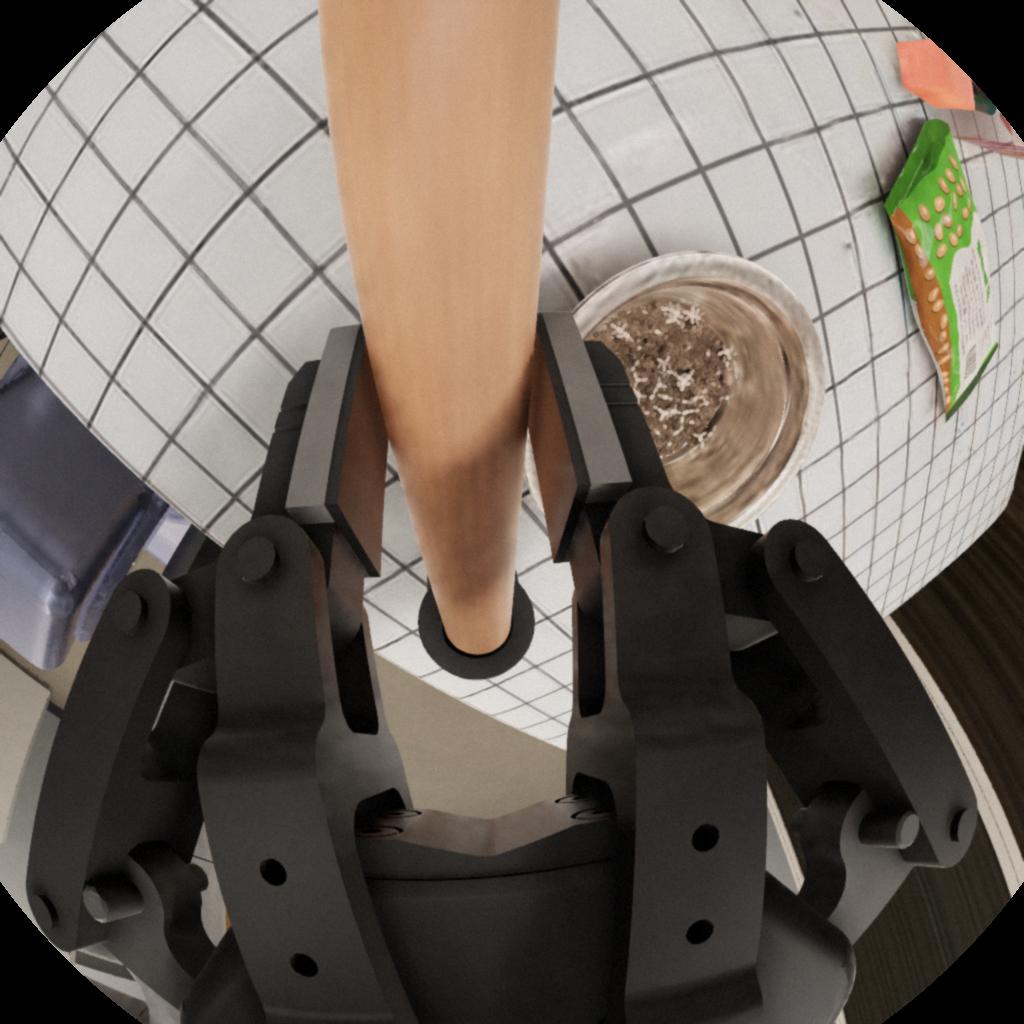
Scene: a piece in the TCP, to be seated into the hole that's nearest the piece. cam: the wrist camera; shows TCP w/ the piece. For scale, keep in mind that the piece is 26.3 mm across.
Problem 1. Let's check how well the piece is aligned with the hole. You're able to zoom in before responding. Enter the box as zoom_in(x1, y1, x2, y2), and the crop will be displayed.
zoom_in(390, 500, 610, 720)
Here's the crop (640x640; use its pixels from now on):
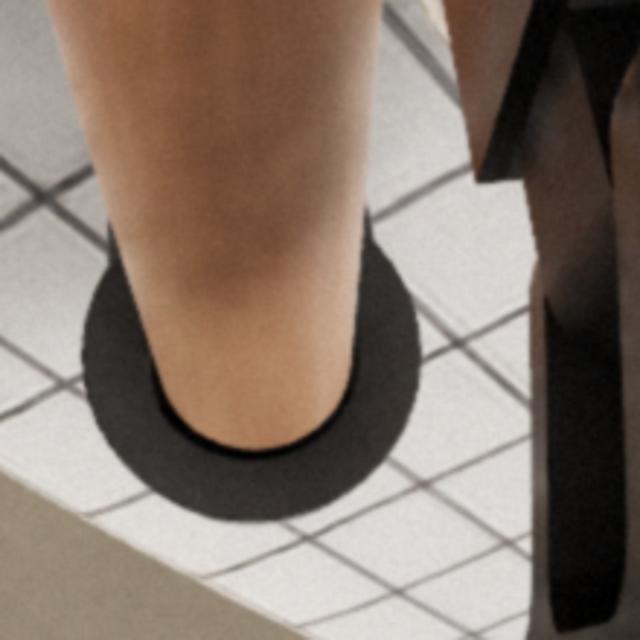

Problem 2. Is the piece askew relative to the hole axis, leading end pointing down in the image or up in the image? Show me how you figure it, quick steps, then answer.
Leading end at (255, 362)
50 mm back along its center line: (237, 201)
If it were straight, that would be at (253, 290)
The difference has a component of 90.8 px up in the image
At about 9.49 px/mm, that's 90.8 / 9.49 = 9.6 mm
Its rear end leans asin(9.6 / 50) = 11° that way, so its leading end points down in the image
Answer: Down

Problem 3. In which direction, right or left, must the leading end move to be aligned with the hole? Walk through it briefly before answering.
Leading end at (255, 362), hole at (251, 351)
Gap along the axis ≈ 3.9 mm
Pushed straight in, it lands at (255, 366)
Its miss has a component of 4.4 px right
Scale that way ≈ 7.05 px/mm
Offset = 4.4 / 7.05 = 0.6 mm
Answer: Left

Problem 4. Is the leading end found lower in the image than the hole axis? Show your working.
Leading end at (255, 362), hole at (251, 351)
Gap along the axis ≈ 3.9 mm
Pushed straight in, it lands at (255, 366)
Its miss has a component of 14.7 px down in the image
Scale that way ≈ 6.9 px/mm
Offset = 14.7 / 6.9 = 2.1 mm
Answer: Yes

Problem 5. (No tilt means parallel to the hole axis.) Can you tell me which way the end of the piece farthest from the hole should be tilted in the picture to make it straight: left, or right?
Right

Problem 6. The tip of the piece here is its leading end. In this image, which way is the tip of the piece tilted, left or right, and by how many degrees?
Right, 2 degrees
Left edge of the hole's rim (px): (142, 348)
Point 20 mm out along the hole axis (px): (250, 327)
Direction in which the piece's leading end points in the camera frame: [-0.03, 0.56, 0.83]
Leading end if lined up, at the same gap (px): (251, 347)
